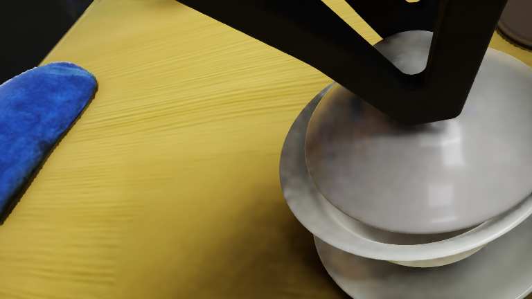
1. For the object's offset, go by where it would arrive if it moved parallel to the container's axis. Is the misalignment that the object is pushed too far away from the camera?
No
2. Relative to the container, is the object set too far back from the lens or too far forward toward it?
Too far forward toward the lens, 1.1 mm.
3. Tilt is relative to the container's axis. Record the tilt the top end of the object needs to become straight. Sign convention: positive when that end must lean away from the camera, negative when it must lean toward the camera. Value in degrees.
3°
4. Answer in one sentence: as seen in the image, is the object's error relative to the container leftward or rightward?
Its error is rightward.
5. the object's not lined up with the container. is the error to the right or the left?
to the right
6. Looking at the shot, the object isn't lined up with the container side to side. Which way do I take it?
Left
